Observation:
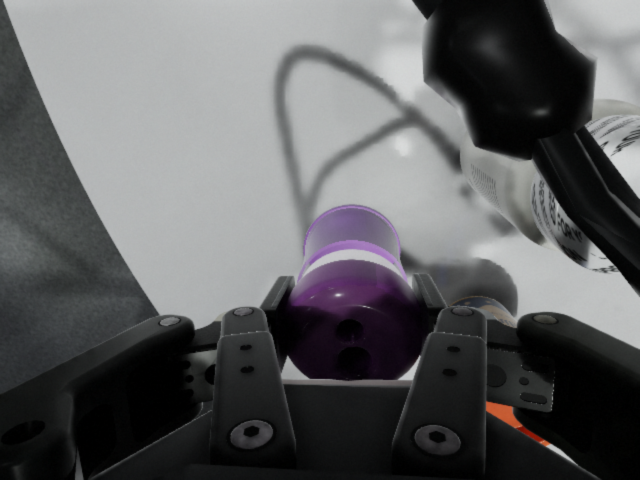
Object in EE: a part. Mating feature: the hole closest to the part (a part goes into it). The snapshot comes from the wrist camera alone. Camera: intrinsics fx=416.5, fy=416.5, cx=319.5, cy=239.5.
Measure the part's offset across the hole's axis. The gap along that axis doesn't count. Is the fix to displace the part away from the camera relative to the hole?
Yes
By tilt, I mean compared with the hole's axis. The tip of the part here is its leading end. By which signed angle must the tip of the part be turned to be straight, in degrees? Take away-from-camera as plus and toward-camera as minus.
+6°
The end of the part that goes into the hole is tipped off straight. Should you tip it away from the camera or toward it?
away
